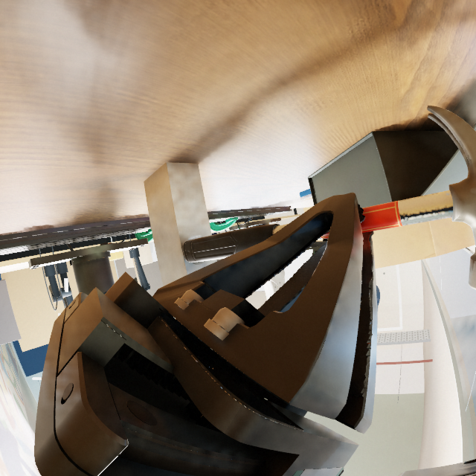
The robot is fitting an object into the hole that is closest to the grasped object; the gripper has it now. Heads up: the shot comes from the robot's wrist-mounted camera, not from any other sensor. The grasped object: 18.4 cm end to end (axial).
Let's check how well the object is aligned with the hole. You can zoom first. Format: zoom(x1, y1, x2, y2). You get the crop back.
zoom(140, 210, 250, 320)
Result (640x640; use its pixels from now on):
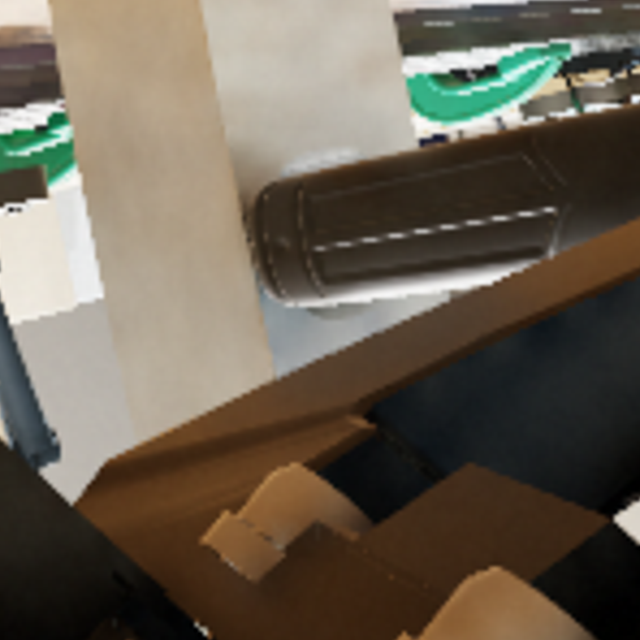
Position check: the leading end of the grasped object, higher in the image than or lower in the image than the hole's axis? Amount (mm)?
Lower, 0.1 mm
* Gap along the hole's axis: 0.1 mm
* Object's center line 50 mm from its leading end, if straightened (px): (544, 196)
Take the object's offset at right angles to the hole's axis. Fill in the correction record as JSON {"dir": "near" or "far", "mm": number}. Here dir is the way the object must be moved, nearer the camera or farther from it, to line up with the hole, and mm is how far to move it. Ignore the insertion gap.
{"dir": "far", "mm": 9.0}
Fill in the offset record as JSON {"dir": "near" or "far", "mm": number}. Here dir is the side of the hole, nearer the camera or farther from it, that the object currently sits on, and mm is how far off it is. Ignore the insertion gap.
{"dir": "near", "mm": 9.0}
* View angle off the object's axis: 32.7°
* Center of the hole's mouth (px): (338, 233)
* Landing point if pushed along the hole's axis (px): (280, 244)
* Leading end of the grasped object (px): (280, 244)
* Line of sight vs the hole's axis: 33.9°
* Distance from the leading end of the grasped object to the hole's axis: 9.0 mm
